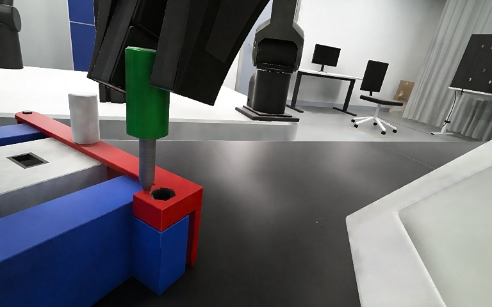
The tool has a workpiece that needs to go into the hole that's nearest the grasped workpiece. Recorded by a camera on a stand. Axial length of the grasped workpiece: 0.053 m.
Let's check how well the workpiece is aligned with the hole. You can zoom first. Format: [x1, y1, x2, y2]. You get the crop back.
[90, 120, 200, 230]
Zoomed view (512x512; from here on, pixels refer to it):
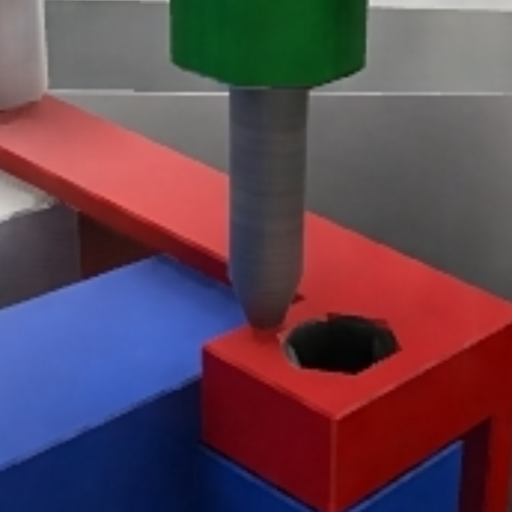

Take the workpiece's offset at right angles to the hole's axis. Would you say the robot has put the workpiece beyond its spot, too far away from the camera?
Yes

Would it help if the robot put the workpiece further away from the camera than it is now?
No

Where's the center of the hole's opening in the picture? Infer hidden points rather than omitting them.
(339, 342)

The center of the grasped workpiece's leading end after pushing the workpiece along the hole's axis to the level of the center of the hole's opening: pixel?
(265, 329)

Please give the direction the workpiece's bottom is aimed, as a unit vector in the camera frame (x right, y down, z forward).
[-0.15, 0.92, 0.37]

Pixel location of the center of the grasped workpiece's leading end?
(265, 323)

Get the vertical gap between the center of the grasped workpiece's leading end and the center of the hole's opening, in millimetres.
0.6 mm

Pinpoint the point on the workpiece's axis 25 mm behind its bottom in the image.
(269, 49)
